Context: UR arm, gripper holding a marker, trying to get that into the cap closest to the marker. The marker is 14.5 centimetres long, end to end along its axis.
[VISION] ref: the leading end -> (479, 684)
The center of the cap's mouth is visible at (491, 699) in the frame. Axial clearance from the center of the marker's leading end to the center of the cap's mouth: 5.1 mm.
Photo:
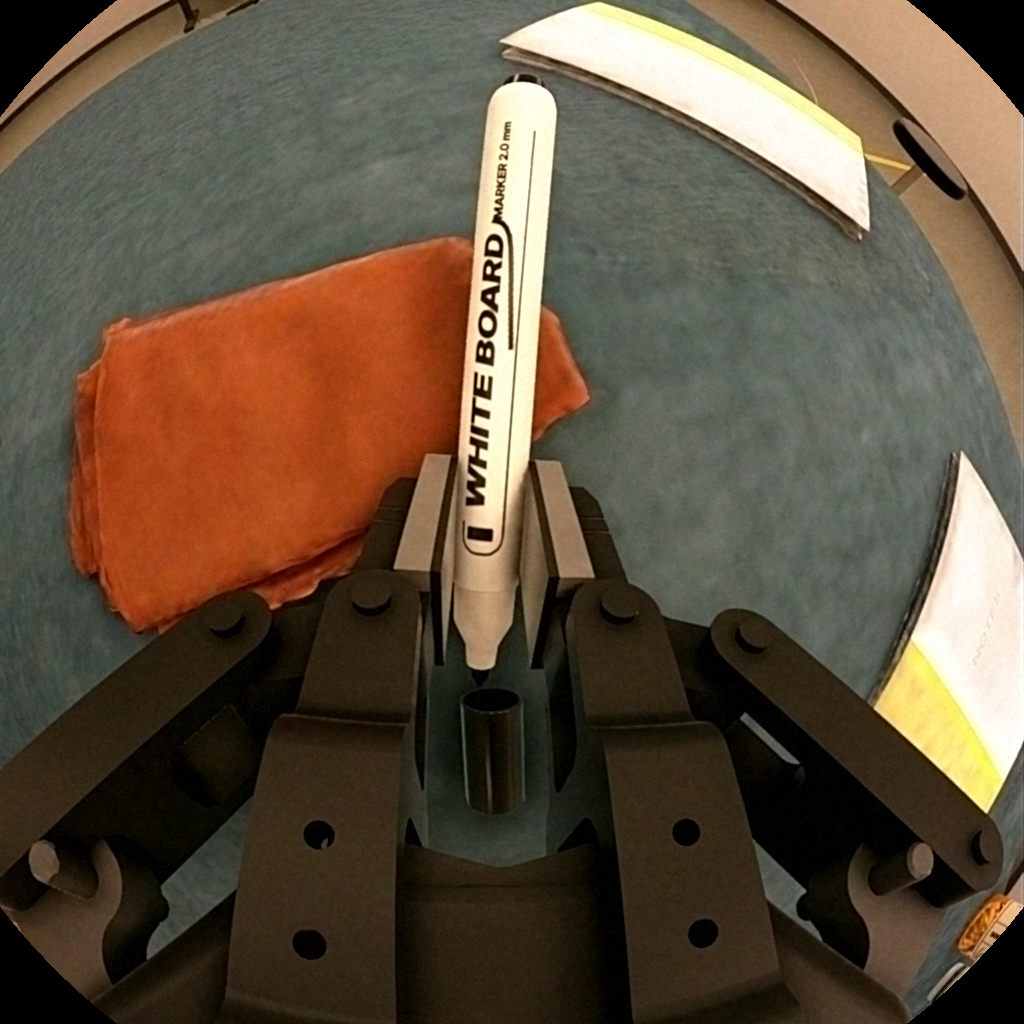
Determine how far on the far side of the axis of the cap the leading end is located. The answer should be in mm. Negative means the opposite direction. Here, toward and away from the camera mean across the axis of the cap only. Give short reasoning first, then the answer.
Leading end at (479, 684), cap at (491, 699)
Gap along the axis ≈ 5.1 mm
Pushed straight in, it lands at (480, 703)
Its miss has a component of 3.6 px closer to the camera
Scale that way ≈ 1.7 px/mm
Offset = 3.6 / 1.7 = 2.1 mm
Answer: -2.1

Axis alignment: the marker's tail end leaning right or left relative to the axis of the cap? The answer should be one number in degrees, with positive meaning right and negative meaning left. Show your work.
Leading end at (479, 684)
50 mm back along its center line: (492, 468)
If it were straight, that would be at (474, 468)
The difference has a component of 18.1 px right
At about 4.72 px/mm, that's 18.1 / 4.72 = 3.8 mm
Its tail end leans asin(3.8 / 50) = 4° that way, so its leading end points left
Answer: 4

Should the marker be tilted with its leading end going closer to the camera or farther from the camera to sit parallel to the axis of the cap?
closer

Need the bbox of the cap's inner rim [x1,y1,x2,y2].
[464, 688, 517, 710]

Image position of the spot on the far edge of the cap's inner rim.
(490, 688)

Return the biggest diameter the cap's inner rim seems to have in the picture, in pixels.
54 px

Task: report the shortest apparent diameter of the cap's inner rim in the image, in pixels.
22 px

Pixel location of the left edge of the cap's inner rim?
(464, 699)

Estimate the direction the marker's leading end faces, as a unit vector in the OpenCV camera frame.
[-0.07, 0.98, 0.19]

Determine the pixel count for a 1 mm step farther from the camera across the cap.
1.7
